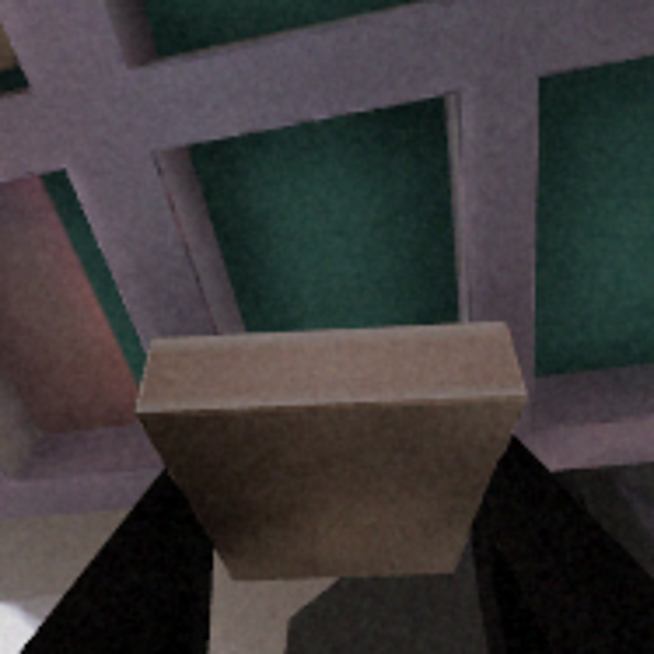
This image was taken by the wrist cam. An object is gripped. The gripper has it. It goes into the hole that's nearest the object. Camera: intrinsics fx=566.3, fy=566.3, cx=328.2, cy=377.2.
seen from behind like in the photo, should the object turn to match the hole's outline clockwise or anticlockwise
anticlockwise

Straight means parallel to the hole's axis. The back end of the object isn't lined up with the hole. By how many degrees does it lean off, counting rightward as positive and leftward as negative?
+5°

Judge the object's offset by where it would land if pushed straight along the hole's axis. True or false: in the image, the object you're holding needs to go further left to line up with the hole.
True

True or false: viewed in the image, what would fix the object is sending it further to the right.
False

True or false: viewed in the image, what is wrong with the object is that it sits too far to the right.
True

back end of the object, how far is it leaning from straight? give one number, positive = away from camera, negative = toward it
+18°

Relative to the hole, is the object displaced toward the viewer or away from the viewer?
Away from the viewer

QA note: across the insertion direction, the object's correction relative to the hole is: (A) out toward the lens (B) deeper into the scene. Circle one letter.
A
